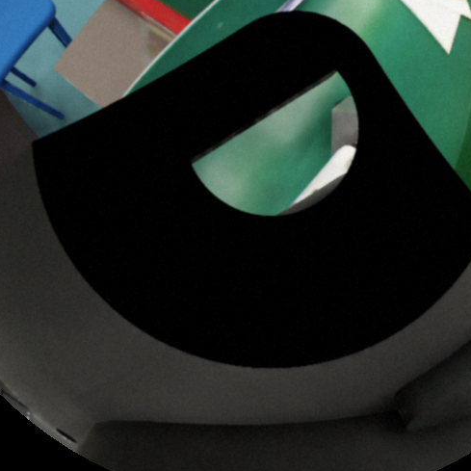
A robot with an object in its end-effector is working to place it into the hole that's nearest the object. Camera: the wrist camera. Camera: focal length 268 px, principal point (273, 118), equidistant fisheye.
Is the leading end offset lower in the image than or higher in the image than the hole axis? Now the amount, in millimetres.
3.0 mm lower
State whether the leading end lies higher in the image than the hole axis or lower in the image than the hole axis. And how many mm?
3.0 mm lower
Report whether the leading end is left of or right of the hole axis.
left
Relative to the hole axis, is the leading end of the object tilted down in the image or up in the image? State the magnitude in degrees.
0 degrees
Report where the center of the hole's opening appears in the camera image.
(362, 140)
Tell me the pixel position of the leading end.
(356, 143)
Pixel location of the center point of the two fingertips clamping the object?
(277, 241)
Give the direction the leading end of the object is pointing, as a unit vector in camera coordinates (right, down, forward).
[0.54, -0.33, 0.78]
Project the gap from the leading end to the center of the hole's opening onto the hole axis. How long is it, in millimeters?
1.4 mm
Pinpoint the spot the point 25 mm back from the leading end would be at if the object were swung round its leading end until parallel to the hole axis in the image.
(346, 159)
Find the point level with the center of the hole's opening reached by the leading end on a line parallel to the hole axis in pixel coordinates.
(357, 143)
